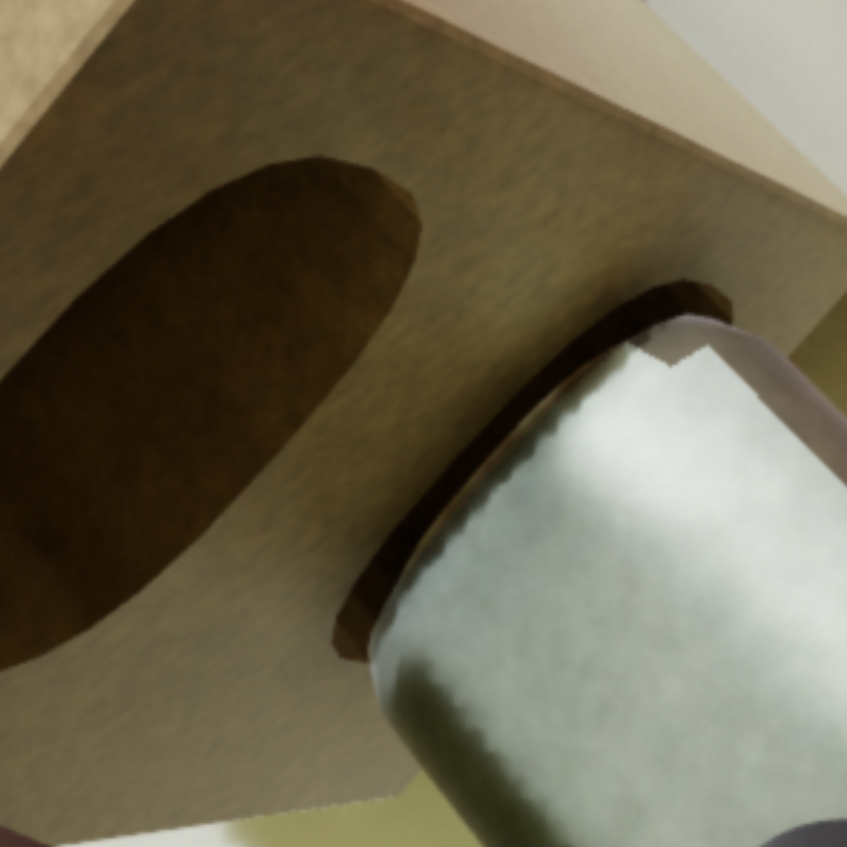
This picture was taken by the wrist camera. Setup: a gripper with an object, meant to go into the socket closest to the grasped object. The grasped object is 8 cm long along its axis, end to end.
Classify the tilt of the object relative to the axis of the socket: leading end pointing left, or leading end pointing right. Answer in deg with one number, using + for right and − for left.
-1

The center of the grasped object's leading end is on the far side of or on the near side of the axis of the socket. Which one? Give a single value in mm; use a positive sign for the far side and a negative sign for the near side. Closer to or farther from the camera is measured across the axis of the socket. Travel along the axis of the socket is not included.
-4.3

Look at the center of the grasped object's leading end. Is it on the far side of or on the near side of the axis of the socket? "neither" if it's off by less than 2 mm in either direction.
near side

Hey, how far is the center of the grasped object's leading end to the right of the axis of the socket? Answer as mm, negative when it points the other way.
-0.2
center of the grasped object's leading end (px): (532, 473)
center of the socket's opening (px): (539, 476)
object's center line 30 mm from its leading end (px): (757, 727)
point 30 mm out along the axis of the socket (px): (755, 727)
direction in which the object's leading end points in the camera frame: [-0.65, -0.63, 0.43]
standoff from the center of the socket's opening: 1.1 mm
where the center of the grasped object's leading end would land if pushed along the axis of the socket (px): (525, 464)
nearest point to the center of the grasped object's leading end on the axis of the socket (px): (546, 485)
